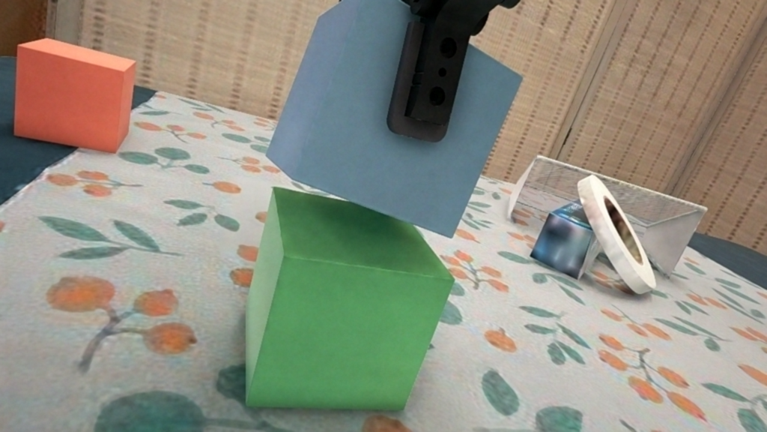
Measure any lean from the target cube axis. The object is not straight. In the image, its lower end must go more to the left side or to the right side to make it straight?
right

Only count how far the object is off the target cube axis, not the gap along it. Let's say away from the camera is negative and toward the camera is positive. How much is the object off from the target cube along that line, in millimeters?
-3.1 mm

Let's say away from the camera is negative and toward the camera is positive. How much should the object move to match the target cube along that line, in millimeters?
+3.1 mm

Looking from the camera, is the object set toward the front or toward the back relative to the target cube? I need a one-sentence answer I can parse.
It is set toward the back.

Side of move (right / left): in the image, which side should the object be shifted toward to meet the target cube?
Right

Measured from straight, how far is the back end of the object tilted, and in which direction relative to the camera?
13°, away from the camera

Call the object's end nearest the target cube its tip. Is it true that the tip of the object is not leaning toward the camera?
No

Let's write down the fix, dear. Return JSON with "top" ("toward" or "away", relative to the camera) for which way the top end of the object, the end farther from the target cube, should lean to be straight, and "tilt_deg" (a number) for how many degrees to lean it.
{"top": "toward", "tilt_deg": 13}
